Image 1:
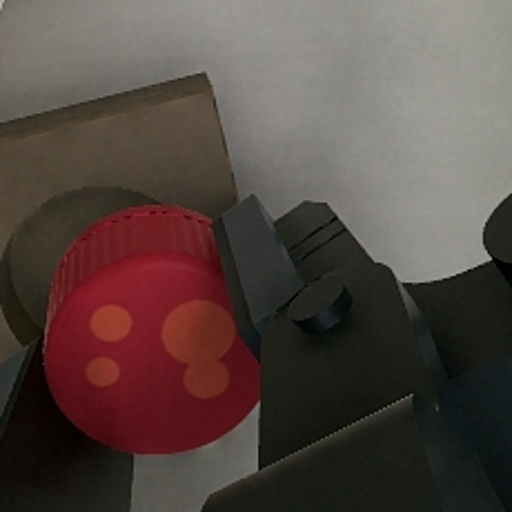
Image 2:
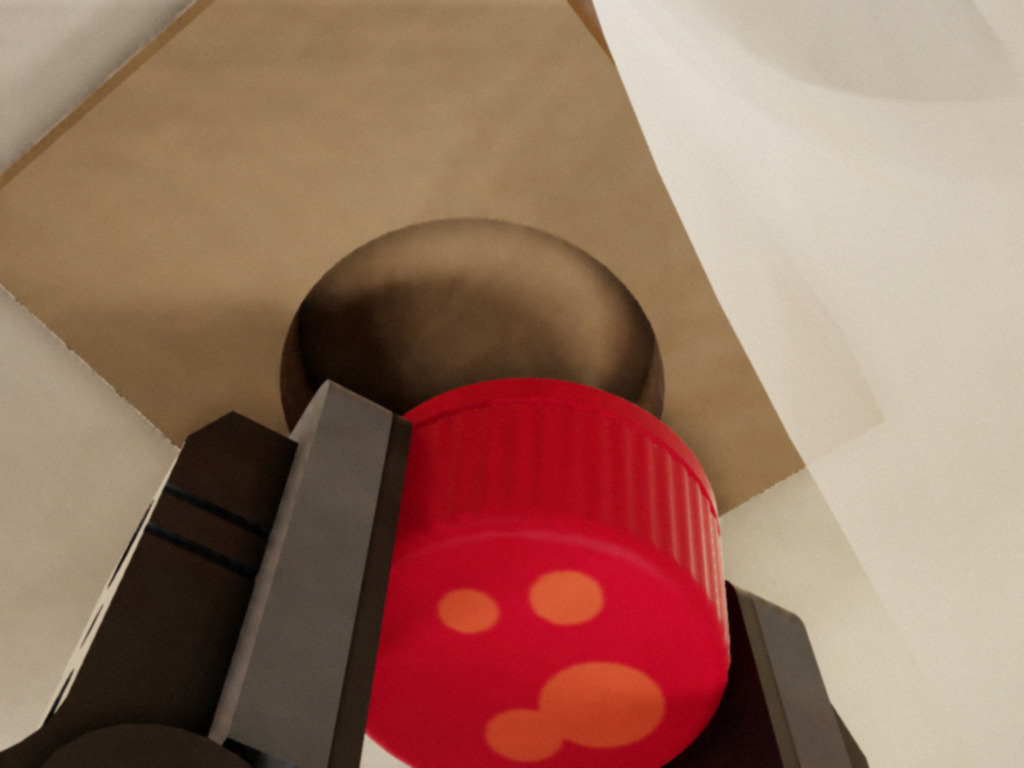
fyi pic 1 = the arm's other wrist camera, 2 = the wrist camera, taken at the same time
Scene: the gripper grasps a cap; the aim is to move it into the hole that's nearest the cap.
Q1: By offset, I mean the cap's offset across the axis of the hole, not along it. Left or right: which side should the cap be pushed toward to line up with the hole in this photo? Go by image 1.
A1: left

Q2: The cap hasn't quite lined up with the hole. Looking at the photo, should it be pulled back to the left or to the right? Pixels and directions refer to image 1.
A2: It should be pulled back to the left.

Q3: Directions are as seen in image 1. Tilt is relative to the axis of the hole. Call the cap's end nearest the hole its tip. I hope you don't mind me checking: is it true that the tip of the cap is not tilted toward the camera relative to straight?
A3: No

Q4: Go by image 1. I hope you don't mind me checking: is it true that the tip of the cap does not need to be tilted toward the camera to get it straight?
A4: Yes

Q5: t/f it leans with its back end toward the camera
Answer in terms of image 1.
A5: false

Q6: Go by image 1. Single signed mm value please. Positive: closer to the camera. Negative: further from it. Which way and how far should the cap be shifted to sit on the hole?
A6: -2.8

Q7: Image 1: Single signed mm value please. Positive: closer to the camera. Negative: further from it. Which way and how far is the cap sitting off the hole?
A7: 2.8

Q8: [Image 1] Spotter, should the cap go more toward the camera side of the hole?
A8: No

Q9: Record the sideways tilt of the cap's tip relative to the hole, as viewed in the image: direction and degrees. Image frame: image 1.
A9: Left, 3°

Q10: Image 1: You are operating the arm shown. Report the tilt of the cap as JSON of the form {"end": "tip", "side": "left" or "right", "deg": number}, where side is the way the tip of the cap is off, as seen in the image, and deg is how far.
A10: {"end": "tip", "side": "left", "deg": 3}

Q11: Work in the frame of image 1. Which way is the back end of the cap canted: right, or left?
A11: It's canted right.
